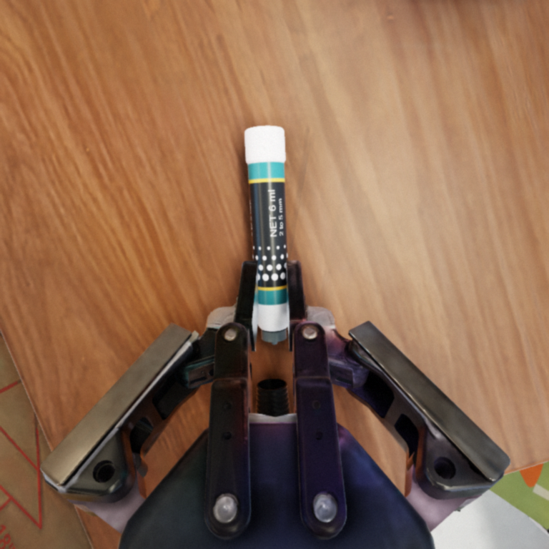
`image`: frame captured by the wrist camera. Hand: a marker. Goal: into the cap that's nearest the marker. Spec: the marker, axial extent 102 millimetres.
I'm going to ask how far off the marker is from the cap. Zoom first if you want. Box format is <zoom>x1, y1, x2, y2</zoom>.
<zoom>180, 230, 380, 430</zoom>
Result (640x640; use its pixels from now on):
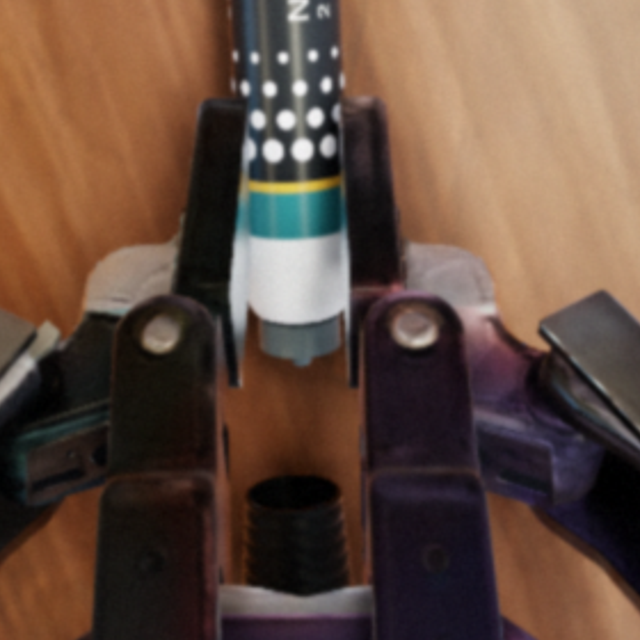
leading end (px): (301, 366)
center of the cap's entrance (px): (292, 491)
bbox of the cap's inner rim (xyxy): [248, 475, 337, 510]
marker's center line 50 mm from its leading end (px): (286, 48)
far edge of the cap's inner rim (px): (292, 475)
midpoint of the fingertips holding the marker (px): (294, 141)
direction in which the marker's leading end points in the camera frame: [0.05, 0.98, 0.19]
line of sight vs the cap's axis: 68°
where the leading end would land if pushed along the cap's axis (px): (308, 489)
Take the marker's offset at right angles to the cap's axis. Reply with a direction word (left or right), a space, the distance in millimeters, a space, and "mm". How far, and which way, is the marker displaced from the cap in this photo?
right 2.4 mm
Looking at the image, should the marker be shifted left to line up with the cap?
Yes
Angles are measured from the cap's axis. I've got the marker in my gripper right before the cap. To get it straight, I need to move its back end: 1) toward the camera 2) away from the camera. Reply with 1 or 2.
2
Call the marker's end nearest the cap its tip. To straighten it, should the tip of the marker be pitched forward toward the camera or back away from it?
The tip should be pitched forward toward the camera.
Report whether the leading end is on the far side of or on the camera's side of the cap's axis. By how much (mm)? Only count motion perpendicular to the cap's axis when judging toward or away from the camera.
far side, 0.8 mm
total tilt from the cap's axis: 6°
